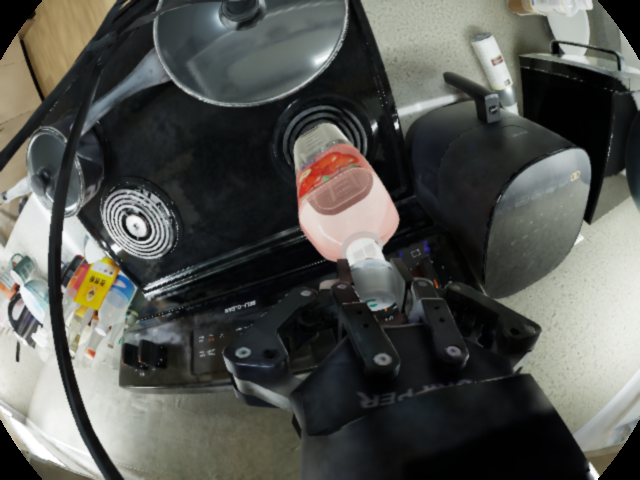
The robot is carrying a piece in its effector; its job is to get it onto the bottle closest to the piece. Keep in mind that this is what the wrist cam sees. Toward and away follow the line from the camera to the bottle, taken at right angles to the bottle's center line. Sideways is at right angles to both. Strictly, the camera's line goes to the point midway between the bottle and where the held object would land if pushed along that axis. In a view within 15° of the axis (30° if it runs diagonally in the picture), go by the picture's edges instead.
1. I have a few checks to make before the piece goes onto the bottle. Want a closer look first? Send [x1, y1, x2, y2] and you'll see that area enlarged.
[320, 210, 430, 320]
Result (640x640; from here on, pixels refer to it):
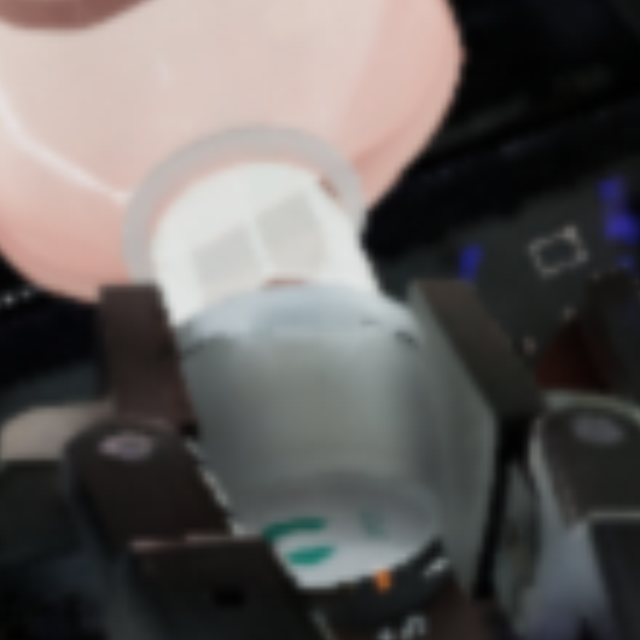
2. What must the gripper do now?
Swing the piece's tail end 10.4° right and 11.4° towards the camera, pivoting on its leading end. Shift the piece 0.0056 m away from the camera. Then guide it straight on.
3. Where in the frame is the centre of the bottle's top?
[286, 348]
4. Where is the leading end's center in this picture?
[289, 356]
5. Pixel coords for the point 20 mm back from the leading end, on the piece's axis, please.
[308, 513]
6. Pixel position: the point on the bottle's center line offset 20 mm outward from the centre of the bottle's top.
[329, 472]
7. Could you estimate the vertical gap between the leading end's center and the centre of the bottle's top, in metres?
0.0065 m
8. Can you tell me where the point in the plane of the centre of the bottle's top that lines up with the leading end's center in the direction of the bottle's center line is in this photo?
[275, 318]
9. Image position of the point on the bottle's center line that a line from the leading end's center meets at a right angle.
[299, 386]
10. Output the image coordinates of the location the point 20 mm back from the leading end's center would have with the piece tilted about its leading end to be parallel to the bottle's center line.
[335, 487]
